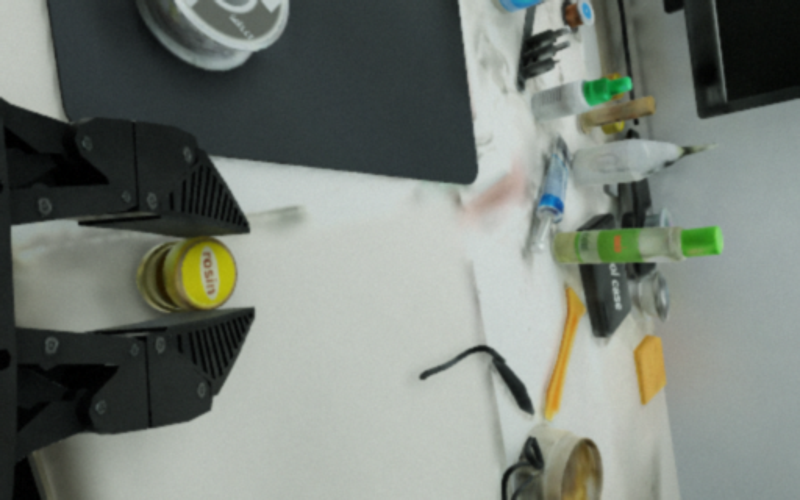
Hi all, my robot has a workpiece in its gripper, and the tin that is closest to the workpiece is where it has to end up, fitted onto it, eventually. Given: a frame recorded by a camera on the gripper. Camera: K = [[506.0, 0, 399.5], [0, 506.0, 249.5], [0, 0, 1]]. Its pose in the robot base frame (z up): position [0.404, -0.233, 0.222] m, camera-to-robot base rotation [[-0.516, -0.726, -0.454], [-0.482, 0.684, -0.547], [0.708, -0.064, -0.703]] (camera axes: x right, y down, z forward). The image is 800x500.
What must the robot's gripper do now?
Swing the workpiece's back end 14° closer to the camera, pivoting on its leading end. Shift the workpiece 0.6 mm down in the image and 2.3 mm closer to the camera. Then guide it straight on.
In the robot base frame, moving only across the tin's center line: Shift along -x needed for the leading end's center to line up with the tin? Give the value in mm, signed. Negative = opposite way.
-1.1
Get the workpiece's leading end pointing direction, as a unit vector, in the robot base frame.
[0.15, 0.18, -0.97]
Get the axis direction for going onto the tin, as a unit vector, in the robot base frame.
[0.00, 0.00, -1.00]
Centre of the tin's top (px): (186, 276)
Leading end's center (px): (196, 274)
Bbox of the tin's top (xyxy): [152, 243, 217, 308]
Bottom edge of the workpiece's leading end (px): (198, 310)
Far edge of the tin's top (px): (217, 274)
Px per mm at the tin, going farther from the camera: 2.4
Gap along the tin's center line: 4.5 mm
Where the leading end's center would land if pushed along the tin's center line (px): (191, 274)
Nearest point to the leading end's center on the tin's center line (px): (191, 275)
